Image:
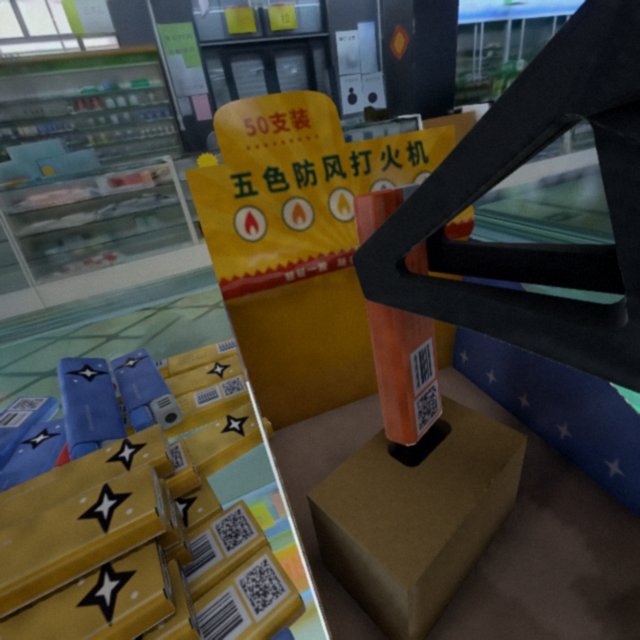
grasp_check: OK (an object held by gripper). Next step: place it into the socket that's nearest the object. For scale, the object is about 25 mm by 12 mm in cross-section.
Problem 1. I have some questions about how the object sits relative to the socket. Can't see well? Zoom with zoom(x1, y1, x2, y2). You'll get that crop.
zoom(300, 270, 550, 520)
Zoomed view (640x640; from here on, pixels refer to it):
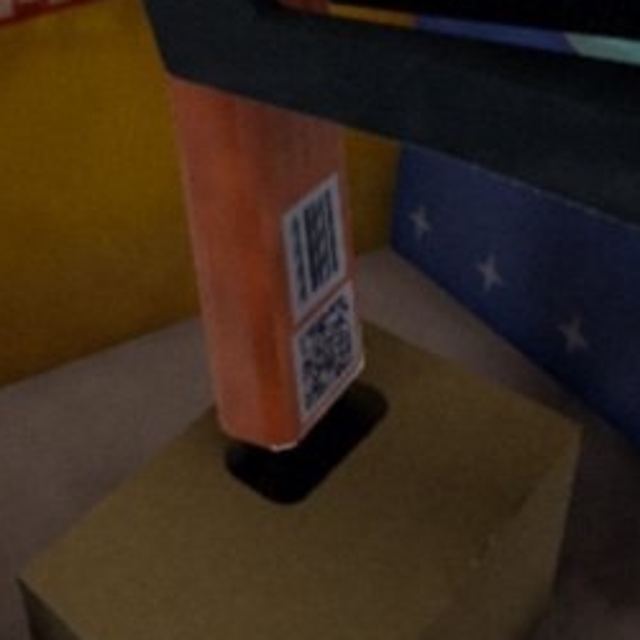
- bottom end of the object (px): (293, 394)
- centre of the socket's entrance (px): (307, 431)
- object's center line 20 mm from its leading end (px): (278, 268)
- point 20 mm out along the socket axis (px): (307, 323)
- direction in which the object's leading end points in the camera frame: [0.18, 0.94, 0.30]
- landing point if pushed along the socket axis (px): (293, 416)
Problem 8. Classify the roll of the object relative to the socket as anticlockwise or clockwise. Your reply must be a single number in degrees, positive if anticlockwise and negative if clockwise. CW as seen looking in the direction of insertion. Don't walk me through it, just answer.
8
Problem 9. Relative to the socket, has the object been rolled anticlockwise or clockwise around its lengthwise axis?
anticlockwise
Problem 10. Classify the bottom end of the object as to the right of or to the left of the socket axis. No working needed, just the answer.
left
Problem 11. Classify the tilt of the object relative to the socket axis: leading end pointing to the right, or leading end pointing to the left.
right
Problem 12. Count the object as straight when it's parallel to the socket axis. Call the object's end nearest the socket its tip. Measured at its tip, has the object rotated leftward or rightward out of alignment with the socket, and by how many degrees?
Rightward, 5°
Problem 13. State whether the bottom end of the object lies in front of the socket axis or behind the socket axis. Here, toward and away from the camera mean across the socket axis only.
behind
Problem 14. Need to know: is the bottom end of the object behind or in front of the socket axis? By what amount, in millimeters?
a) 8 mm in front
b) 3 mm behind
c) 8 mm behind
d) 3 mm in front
b
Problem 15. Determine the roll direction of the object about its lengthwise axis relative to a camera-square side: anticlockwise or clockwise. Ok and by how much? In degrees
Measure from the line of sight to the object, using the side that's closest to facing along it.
32° clockwise
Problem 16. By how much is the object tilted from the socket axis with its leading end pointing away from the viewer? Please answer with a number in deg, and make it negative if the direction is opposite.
-10
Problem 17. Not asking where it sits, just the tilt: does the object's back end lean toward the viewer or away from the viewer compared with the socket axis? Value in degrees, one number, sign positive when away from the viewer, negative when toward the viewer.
10
